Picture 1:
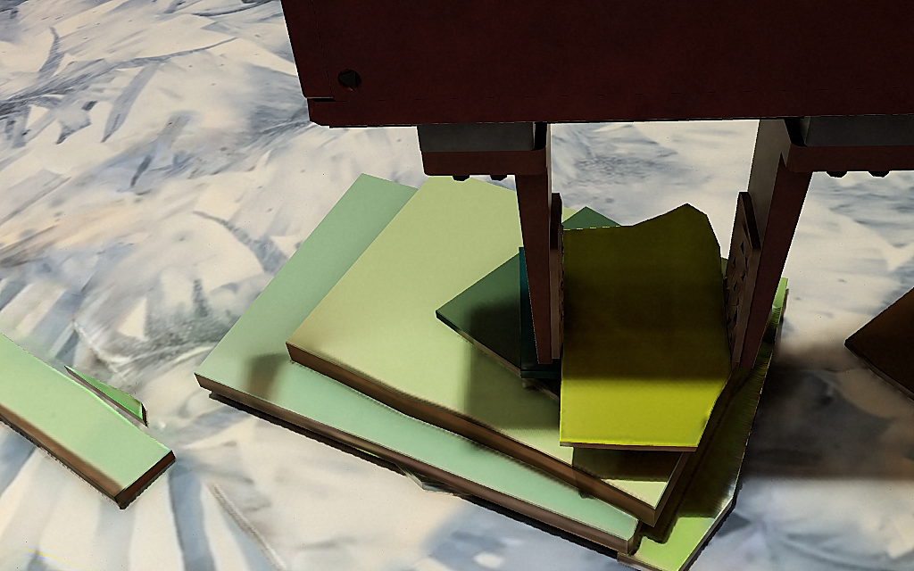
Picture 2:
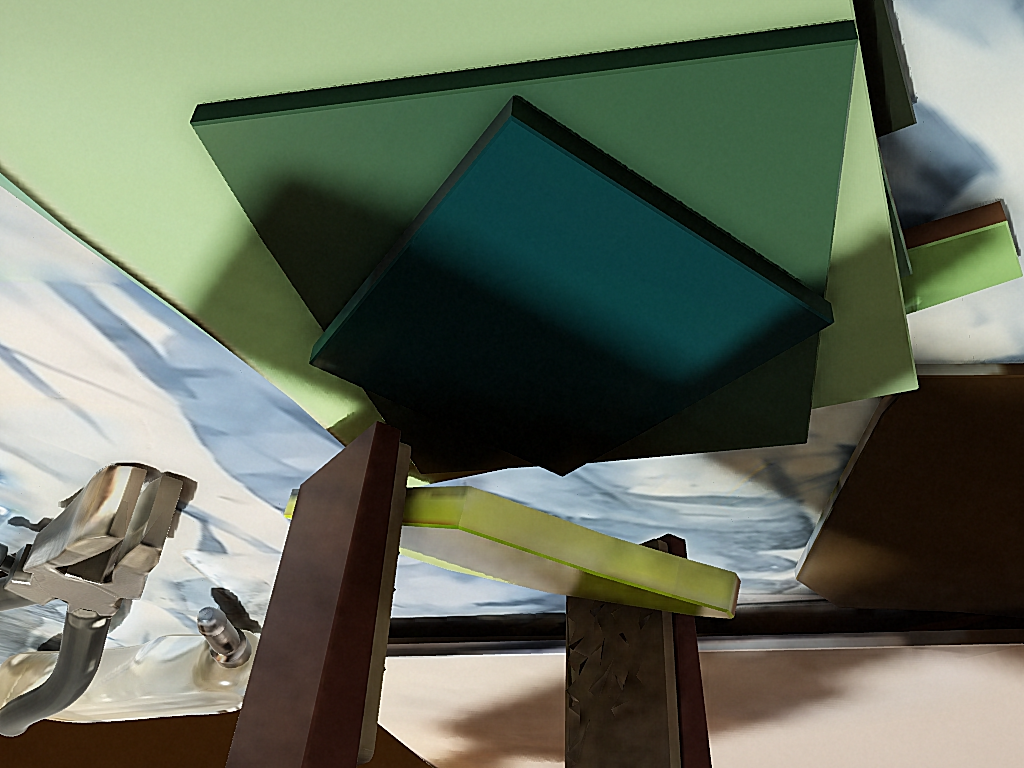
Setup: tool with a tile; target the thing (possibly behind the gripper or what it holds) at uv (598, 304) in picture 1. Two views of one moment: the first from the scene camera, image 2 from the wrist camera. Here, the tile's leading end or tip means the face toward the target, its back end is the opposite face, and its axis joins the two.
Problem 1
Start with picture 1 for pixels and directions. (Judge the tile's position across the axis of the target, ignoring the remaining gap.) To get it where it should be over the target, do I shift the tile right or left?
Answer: left

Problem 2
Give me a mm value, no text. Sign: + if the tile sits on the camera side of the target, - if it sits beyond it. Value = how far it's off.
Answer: 22.8

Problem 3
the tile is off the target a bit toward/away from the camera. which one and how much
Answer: toward, 22.8 mm

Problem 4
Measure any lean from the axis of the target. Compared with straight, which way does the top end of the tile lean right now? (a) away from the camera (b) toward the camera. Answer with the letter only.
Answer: b

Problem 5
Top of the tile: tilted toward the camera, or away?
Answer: Toward

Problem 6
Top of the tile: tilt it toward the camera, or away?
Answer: Away

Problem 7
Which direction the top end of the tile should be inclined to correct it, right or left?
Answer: It should be inclined to the left.
